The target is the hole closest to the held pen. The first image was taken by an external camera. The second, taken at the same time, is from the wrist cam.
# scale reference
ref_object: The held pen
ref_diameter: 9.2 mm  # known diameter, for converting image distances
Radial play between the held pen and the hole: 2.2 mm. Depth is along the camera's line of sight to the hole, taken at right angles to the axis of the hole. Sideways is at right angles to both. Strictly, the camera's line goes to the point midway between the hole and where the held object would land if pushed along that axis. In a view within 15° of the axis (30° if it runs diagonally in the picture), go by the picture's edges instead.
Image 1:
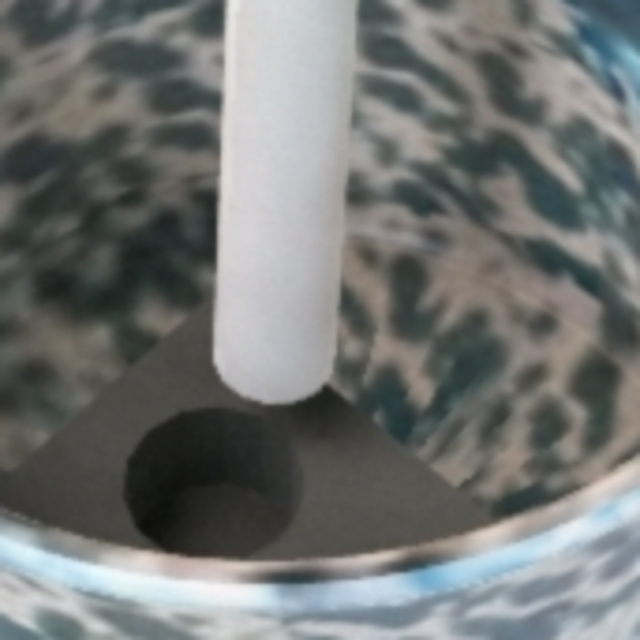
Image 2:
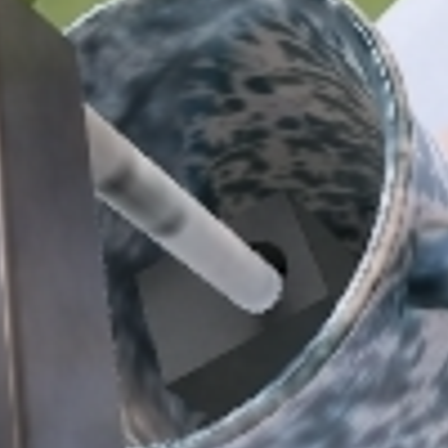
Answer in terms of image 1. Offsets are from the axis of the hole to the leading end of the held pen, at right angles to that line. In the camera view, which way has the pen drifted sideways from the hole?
To the right
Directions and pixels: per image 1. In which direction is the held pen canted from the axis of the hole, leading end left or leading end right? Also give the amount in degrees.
3° left
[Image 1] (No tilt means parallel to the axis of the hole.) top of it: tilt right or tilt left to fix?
left
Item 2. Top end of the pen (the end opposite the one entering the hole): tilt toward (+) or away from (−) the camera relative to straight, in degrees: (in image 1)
-6°
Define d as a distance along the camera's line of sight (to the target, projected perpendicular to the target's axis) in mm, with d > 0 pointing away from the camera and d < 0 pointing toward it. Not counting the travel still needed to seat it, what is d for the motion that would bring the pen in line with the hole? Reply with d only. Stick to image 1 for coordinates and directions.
-6.6
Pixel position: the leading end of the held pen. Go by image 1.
(273, 371)
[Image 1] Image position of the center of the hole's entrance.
(213, 484)
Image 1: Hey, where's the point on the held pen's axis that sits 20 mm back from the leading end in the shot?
(282, 205)
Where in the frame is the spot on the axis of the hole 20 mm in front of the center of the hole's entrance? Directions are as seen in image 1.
(206, 345)
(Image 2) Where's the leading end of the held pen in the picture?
(262, 292)
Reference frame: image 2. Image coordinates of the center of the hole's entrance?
(255, 273)
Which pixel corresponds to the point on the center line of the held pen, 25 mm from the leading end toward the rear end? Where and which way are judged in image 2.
(204, 244)
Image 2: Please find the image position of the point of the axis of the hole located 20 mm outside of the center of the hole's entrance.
(204, 228)
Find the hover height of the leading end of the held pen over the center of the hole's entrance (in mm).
5.1
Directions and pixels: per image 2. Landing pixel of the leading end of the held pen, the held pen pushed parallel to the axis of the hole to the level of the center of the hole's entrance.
(274, 302)
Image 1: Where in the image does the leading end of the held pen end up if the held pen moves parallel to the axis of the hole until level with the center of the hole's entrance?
(274, 406)
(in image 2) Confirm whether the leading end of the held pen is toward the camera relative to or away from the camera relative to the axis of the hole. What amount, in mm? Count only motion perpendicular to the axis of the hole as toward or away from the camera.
8.0 mm toward
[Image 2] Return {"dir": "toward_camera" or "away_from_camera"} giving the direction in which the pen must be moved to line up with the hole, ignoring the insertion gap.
{"dir": "away_from_camera"}
